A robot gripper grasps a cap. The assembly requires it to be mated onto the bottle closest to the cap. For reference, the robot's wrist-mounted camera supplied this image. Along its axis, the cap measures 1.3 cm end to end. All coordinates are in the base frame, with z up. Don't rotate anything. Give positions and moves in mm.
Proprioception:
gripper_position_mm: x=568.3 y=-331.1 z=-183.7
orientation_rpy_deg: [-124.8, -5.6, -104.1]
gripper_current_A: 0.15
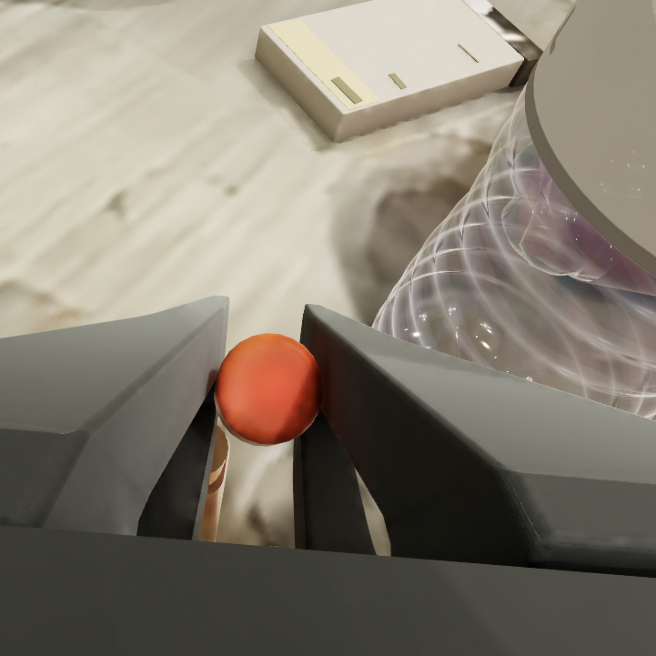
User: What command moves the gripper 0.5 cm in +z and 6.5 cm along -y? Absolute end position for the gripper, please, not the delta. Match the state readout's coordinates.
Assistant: x=568.3 y=-396.1 z=-178.7
